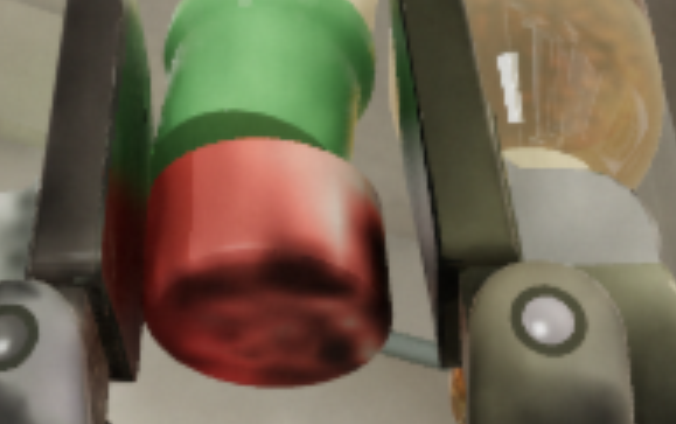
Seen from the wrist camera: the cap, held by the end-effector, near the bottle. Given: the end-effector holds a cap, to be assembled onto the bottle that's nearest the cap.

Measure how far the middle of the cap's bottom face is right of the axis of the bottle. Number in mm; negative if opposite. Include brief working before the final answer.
Leading end at (264, 211), bottle at (246, 187)
Gap along the axis ≈ 2.6 mm
Pushed straight on, it lands at (267, 192)
Its miss has a component of 21.3 px right
Scale that way ≈ 9.51 px/mm
Offset = 21.3 / 9.51 = 2.2 mm
So: 2.2
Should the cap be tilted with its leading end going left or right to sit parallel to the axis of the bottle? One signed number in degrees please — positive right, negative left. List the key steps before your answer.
Leading end at (264, 211)
10 mm back along its center line: (263, 299)
If it were straight, that would be at (253, 288)
The difference has a component of 12.4 px right
At about 10.33 px/mm, that's 12.4 / 10.33 = 1.2 mm
Its tail end leans asin(1.2 / 10) = 7° that way, so its leading end points left
So: 7
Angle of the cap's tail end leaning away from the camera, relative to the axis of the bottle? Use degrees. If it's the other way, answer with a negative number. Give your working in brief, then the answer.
If it were straight, the cap would be seen about 47° from end-on
It's seen about 56° from end-on
Its tail end leans 56 - 47 = 9° farther from the camera, so its leading end points closer to the camera
So: 9
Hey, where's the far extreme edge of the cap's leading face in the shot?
(251, 276)
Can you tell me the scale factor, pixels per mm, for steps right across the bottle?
9.5
